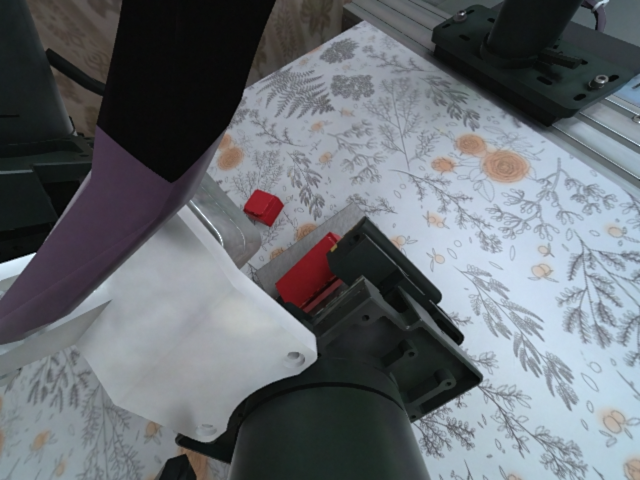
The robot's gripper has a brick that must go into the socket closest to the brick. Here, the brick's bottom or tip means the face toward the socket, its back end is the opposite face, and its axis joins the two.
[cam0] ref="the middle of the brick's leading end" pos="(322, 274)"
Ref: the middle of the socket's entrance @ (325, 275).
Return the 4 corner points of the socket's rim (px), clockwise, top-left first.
(287, 282), (344, 240), (366, 268), (305, 313)
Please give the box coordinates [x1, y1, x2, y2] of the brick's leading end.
[287, 235, 363, 313]
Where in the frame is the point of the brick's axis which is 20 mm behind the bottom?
(311, 274)
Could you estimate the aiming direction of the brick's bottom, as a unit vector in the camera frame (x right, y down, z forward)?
[0.44, 0.14, 0.89]
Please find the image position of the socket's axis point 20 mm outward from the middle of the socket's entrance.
(321, 270)
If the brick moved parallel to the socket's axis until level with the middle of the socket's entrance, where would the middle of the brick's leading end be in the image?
(325, 277)
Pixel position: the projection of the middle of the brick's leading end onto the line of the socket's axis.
(323, 272)
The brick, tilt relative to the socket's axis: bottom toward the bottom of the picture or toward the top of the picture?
up
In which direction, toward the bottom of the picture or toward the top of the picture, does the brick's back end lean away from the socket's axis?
down
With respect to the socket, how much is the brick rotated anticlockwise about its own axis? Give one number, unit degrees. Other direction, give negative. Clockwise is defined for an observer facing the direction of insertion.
0.5
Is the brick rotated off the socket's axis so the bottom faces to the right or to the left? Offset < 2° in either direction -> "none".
right
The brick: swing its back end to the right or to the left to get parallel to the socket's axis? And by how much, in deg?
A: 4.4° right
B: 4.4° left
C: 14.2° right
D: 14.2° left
C
